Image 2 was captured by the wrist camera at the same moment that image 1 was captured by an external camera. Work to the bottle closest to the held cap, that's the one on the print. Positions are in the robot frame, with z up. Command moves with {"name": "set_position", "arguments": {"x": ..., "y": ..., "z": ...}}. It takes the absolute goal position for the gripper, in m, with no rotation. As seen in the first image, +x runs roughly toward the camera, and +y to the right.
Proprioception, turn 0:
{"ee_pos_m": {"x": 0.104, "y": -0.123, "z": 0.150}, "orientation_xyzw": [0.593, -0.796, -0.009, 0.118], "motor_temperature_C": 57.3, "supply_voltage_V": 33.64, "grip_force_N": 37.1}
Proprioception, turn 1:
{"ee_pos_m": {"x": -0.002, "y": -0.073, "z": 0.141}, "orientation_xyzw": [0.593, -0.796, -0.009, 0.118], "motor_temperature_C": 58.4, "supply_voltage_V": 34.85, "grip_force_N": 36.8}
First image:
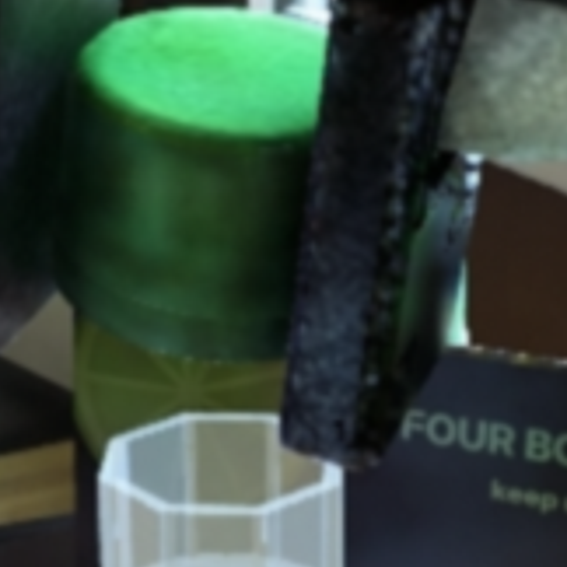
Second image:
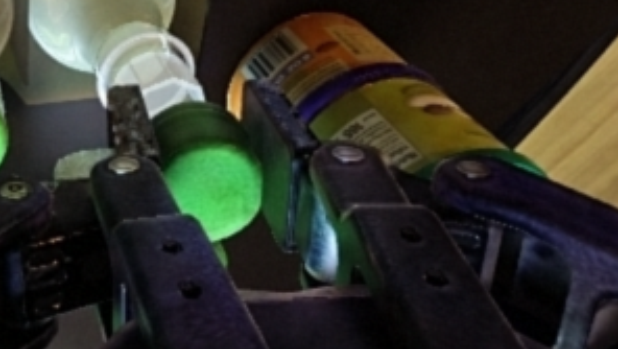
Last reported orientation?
[0.593, -0.796, -0.009, 0.118]
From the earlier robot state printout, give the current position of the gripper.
{"x": -0.002, "y": -0.073, "z": 0.141}
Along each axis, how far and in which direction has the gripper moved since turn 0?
{"x": -0.106, "y": 0.050, "z": -0.009}
